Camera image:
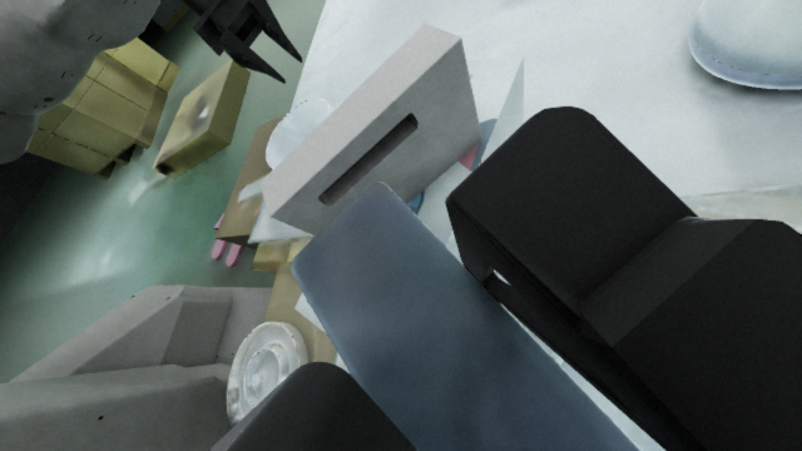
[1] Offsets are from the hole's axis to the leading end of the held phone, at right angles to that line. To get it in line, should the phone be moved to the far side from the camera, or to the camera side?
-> To the camera side, 6.9 mm.
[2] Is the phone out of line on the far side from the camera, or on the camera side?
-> On the far side from the camera, 6.9 mm.
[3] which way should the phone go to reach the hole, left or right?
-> right
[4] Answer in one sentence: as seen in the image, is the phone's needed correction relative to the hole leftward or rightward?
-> Its needed correction is rightward.
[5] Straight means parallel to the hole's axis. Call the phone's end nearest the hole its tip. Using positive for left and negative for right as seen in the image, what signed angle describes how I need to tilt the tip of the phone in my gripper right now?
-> -7°
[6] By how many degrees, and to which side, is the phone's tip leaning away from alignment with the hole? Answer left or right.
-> 7 degrees, left
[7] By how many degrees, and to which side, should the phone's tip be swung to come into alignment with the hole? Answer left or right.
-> 7 degrees, right
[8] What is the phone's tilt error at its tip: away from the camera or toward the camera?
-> The tip is off by 11° toward the camera.
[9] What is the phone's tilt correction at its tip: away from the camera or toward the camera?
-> The tip needs 11° away from the camera.
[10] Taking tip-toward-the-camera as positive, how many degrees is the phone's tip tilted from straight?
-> 11 degrees
